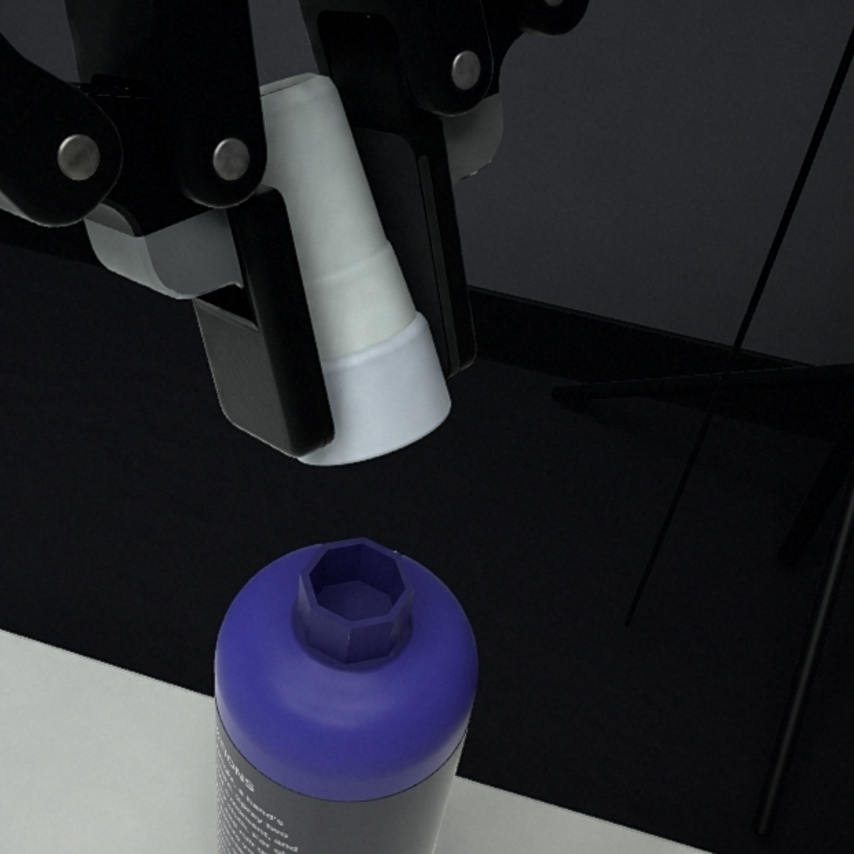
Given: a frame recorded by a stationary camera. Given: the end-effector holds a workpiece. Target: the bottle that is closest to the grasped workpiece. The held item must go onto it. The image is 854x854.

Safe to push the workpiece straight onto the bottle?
Not yet. Swing the workpiece's tail end 23° right and 25° towards the camera, pivoting on its lower end. Then slide it straight on.

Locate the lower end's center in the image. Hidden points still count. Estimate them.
(371, 428)

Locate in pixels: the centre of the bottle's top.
(357, 581)

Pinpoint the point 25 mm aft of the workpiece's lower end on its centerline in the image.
(321, 272)

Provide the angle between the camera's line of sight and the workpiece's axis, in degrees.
71

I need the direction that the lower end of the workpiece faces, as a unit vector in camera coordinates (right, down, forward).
[0.29, 0.90, 0.33]

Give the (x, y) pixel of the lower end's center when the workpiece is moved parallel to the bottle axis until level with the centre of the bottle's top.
(353, 579)
